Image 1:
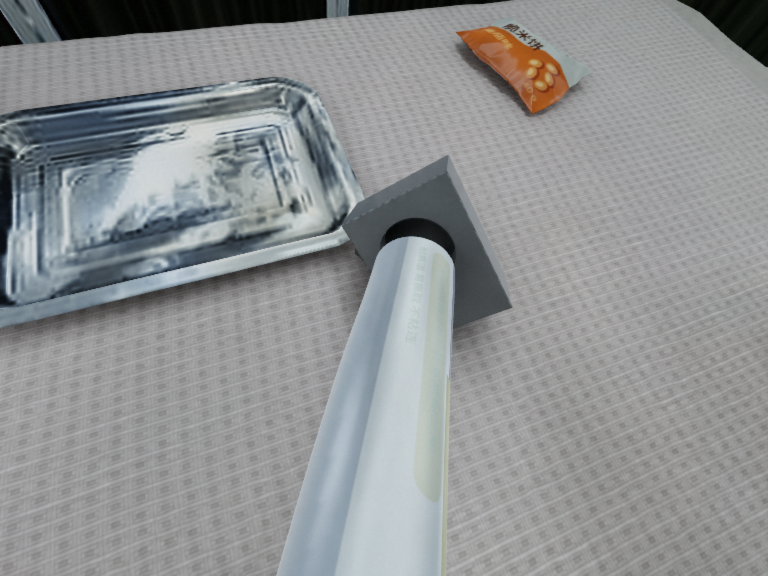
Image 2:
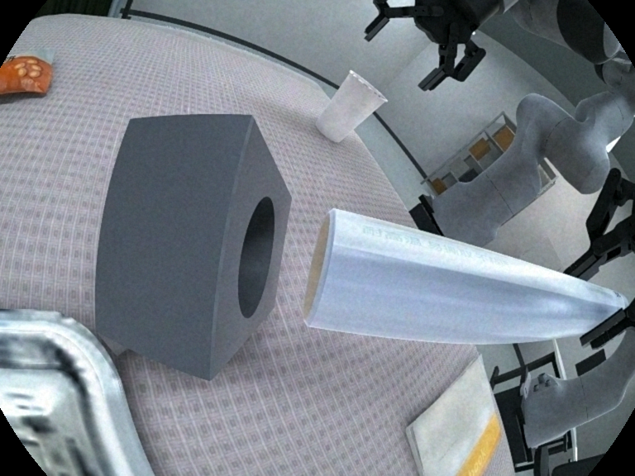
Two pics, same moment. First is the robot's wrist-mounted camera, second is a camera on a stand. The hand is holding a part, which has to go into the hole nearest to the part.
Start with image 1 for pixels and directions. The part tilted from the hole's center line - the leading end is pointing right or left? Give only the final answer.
left

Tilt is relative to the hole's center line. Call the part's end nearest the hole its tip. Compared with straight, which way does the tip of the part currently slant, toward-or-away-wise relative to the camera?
Toward the camera
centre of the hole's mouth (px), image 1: (417, 254)
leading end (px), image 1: (414, 269)
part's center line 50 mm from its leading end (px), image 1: (402, 343)
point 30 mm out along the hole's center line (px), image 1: (411, 281)
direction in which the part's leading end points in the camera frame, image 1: [0.15, -0.59, 0.79]
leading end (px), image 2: (314, 266)
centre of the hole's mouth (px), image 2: (259, 257)
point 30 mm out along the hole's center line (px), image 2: (351, 272)
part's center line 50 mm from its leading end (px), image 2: (445, 289)
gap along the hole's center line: 17.9 mm
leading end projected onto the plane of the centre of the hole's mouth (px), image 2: (259, 256)
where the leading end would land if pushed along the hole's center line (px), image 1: (417, 254)
